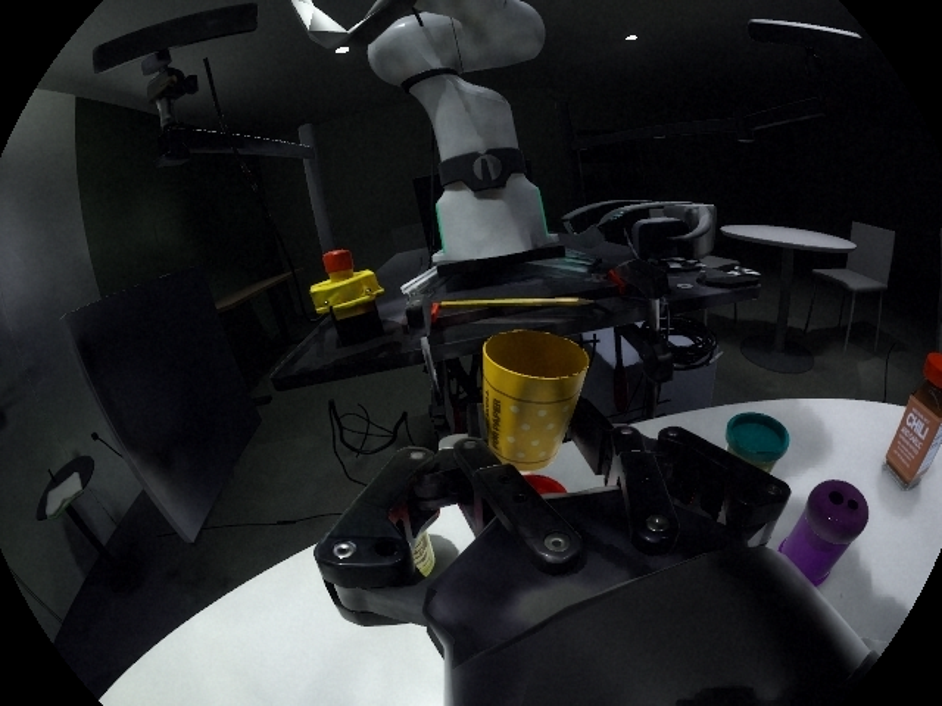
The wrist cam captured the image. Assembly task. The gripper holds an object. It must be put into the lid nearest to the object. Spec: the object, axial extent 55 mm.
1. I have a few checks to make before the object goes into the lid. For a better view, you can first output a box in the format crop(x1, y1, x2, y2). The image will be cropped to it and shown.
crop(350, 320, 620, 590)
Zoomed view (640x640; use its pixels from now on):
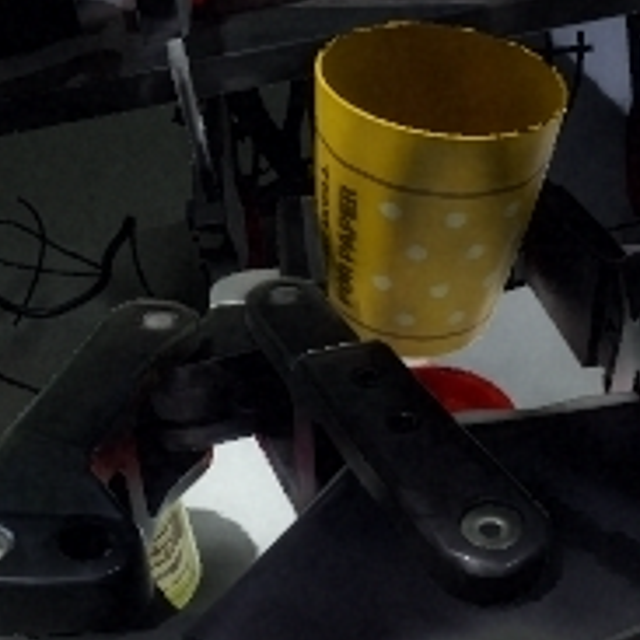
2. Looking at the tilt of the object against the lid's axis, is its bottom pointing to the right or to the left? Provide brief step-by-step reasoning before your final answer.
Bottom at (406, 302)
50 mm back along its center line: (440, 98)
If it were straight, that would be at (378, 95)
The difference has a component of 60.8 px to the right
At about 5.39 px/mm, that's 60.8 / 5.39 = 11.3 mm
Its top leans asin(11.3 / 50) = 13° that way, so its bottom points to the left
Answer: left
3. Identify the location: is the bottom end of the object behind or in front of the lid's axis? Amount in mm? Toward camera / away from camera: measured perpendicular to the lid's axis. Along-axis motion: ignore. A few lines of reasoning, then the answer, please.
Bottom at (406, 302), lid at (416, 437)
Gap along the axis ≈ 37.8 mm
Pushed straight in, it lands at (420, 418)
Its miss has a component of 18.0 px away from the viewer
Scale that way ≈ 3.02 px/mm
Offset = 18.0 / 3.02 = 6.0 mm
Answer: behind, 6.0 mm
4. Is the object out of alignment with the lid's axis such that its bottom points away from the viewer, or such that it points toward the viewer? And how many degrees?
away, 3°
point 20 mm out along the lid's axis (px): (409, 379)
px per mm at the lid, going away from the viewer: 3.1
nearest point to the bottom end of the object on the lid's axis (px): (402, 321)
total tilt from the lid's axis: 13°
